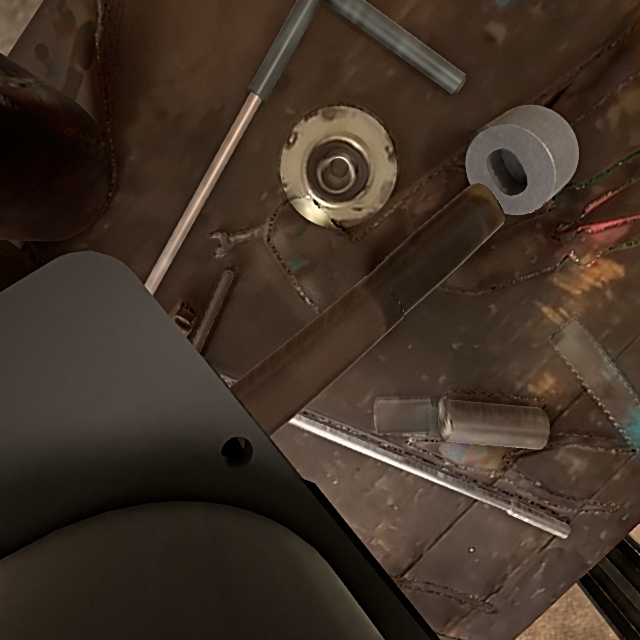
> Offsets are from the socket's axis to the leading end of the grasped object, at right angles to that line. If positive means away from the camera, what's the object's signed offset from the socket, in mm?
-4.4 mm
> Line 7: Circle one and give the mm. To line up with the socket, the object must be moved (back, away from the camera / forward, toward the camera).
Back, away from the camera, 4.4 mm
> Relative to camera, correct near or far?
Far
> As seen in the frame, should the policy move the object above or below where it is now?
Above
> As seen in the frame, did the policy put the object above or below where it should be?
Below
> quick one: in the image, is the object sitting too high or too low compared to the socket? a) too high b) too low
b
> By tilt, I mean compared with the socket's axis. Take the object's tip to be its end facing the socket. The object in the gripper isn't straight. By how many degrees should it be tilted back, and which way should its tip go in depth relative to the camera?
5°, tip away from the camera
